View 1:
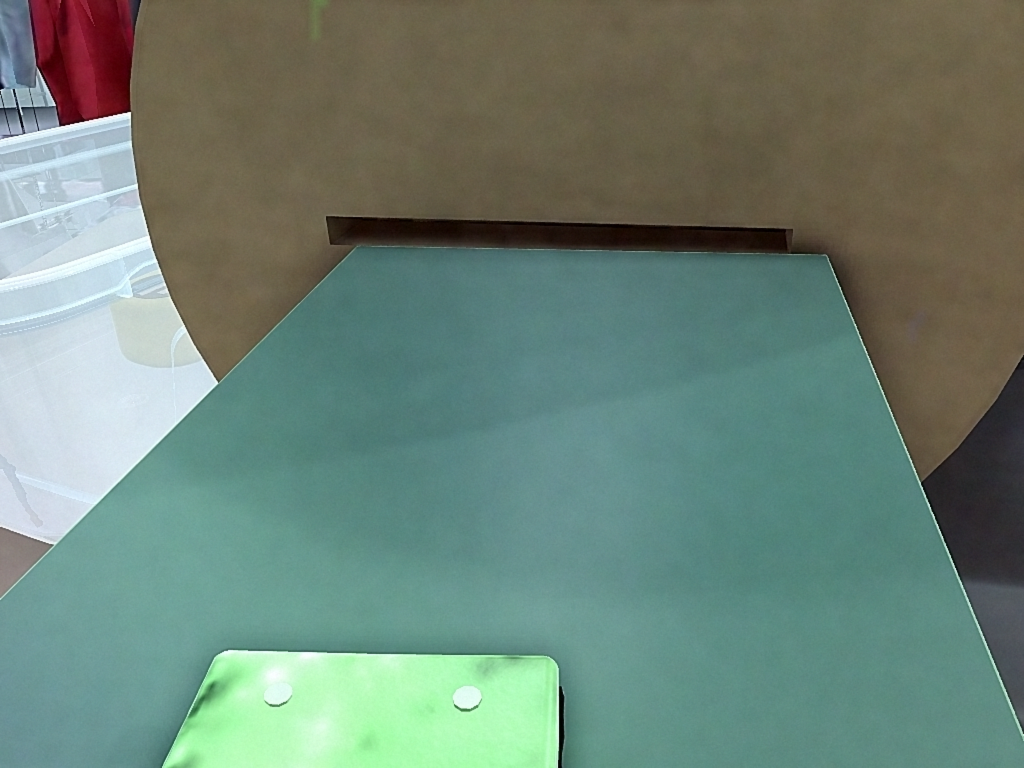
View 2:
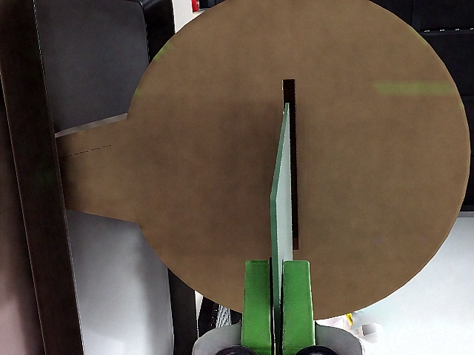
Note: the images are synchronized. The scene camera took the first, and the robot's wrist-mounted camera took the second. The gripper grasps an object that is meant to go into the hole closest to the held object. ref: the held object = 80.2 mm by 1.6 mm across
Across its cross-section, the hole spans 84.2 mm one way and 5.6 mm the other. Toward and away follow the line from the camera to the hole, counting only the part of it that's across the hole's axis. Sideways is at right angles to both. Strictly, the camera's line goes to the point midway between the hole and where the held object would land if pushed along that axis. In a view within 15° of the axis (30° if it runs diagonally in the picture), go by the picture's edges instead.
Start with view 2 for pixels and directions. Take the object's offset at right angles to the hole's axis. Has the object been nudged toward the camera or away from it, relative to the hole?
Away from it

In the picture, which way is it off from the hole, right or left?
left

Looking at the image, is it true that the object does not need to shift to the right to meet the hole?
No

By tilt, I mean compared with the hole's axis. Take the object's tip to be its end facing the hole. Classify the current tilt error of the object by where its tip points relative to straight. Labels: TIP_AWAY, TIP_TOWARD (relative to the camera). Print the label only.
TIP_TOWARD

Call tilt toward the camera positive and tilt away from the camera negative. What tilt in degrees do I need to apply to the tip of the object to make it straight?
-3.5°
